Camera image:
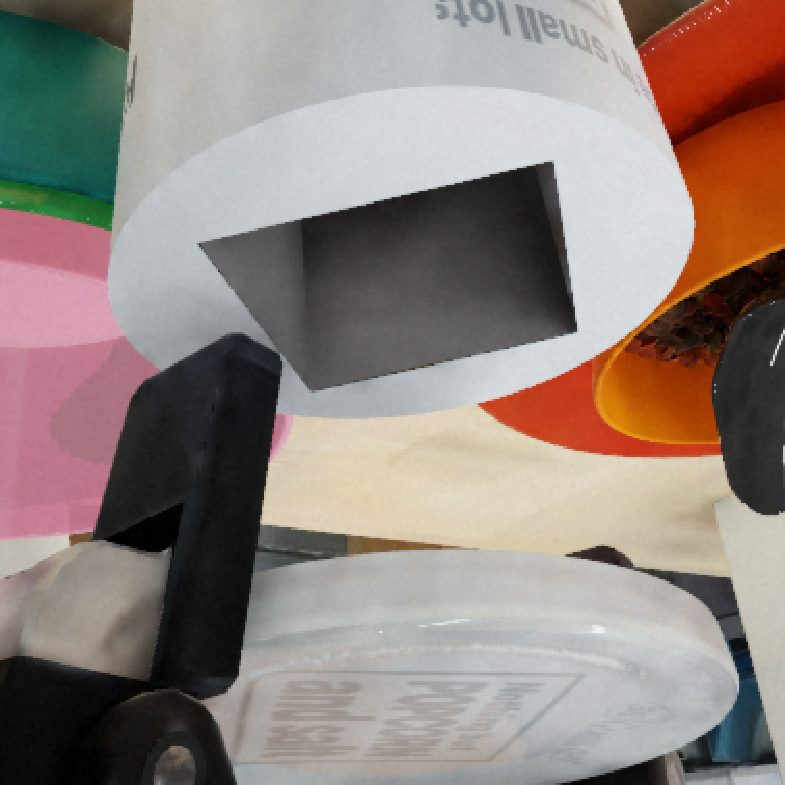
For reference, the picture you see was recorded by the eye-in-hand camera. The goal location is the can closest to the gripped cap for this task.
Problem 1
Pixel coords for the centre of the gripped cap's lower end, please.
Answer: [419, 673]
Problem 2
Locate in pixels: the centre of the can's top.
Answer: [414, 294]
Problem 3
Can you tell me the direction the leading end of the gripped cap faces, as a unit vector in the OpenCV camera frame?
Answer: [-0.06, -0.74, 0.66]
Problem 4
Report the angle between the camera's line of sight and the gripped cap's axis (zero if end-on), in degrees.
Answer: 73
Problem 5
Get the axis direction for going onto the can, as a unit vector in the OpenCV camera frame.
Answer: [-0.16, -0.81, 0.57]
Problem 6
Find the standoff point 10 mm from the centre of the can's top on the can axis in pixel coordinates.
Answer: [424, 361]
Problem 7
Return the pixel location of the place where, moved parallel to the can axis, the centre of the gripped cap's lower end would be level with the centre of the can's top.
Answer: [387, 392]
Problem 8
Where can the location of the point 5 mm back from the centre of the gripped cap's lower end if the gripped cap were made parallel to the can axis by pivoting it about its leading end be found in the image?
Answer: [424, 716]
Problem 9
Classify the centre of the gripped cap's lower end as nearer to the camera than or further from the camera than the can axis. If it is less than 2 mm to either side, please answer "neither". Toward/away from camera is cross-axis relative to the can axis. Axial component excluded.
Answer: further
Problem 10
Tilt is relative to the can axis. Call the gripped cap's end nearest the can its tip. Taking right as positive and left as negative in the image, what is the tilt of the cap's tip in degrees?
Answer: 5°
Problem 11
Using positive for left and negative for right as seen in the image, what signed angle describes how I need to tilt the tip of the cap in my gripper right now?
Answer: 5°
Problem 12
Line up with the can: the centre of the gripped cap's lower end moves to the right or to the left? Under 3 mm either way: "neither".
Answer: right
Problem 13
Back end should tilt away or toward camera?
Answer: away
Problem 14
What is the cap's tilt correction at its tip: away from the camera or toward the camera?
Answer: The tip needs 7° toward the camera.
